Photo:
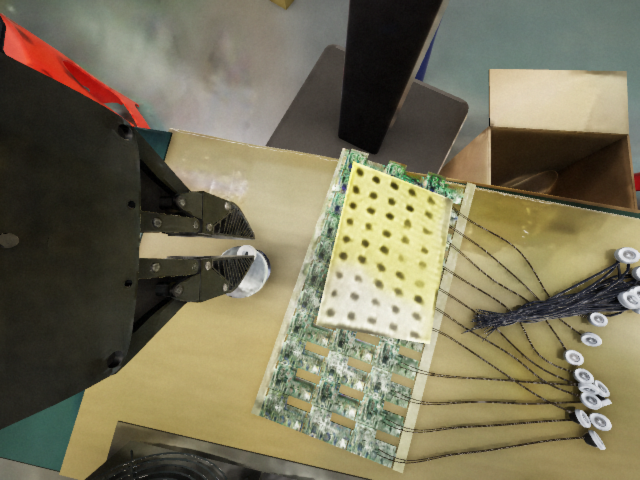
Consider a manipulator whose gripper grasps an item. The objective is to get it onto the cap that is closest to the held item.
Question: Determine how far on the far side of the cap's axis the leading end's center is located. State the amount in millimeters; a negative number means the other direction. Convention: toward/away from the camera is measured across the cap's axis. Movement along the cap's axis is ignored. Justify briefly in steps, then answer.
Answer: Leading end at [247, 254], cap at [239, 271]
Gap along the axis ≈ 5.9 mm
Pushed straight on, it lands at [250, 255]
Its miss has a component of 7.8 px toward the camera
Scale that way ≈ 1.1 px/mm
Offset = 7.8 / 1.1 = 7.1 mm
Final answer: -7.1

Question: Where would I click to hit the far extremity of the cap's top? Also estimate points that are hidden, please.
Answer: [214, 268]

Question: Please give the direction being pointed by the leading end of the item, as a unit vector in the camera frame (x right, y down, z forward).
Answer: [0.19, 0.17, 0.97]
